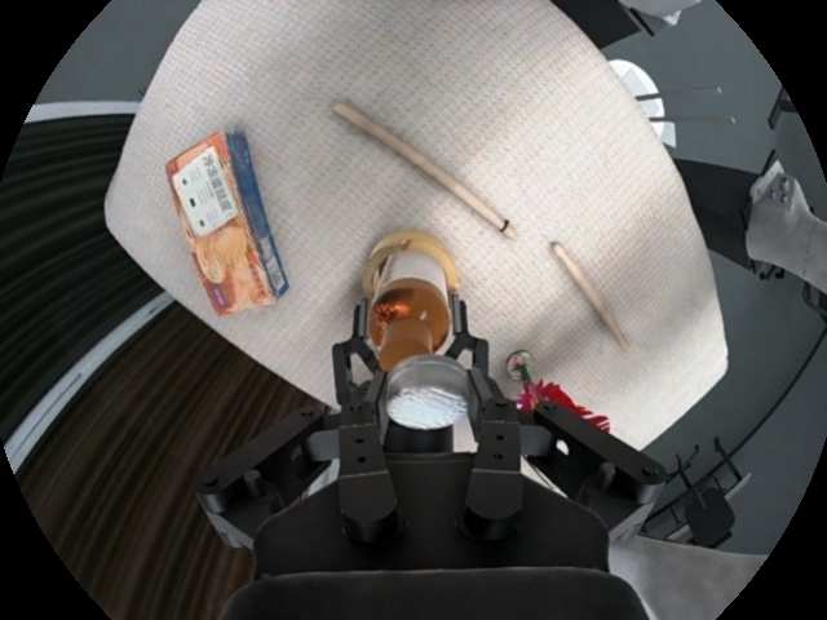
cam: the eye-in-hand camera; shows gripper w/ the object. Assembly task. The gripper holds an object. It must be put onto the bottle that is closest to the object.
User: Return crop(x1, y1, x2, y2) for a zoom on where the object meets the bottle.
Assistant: crop(340, 240, 530, 430)
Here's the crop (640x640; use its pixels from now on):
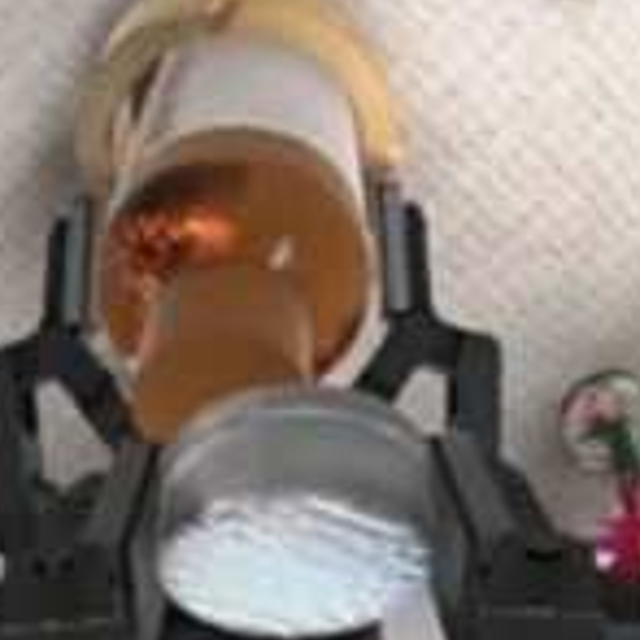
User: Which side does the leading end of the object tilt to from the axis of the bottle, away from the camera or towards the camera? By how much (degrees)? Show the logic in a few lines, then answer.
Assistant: Leading end at (296, 470)
10 mm back along its center line: (297, 524)
If it were straight, that would be at (298, 515)
The difference has a component of 10.4 px away from the camera
At about 4.89 px/mm, that's 10.4 / 4.89 = 2.1 mm
Its tail end leans asin(2.1 / 10) = 12° that way, so its leading end points towards the camera
=> Towards, 12 deg
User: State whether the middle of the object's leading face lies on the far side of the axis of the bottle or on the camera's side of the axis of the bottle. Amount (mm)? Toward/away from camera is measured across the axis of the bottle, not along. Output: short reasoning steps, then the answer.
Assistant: Leading end at (296, 470), bottle at (221, 405)
Gap along the axis ≈ 34.0 mm
Pushed straight on, it lands at (290, 346)
Its miss has a component of 59.4 px towards the camera
Scale that way ≈ 4.4 px/mm
Offset = 59.4 / 4.4 = 13.5 mm
=> Camera's side, 13.5 mm
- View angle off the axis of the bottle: 37 deg
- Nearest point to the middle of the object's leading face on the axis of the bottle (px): (215, 532)
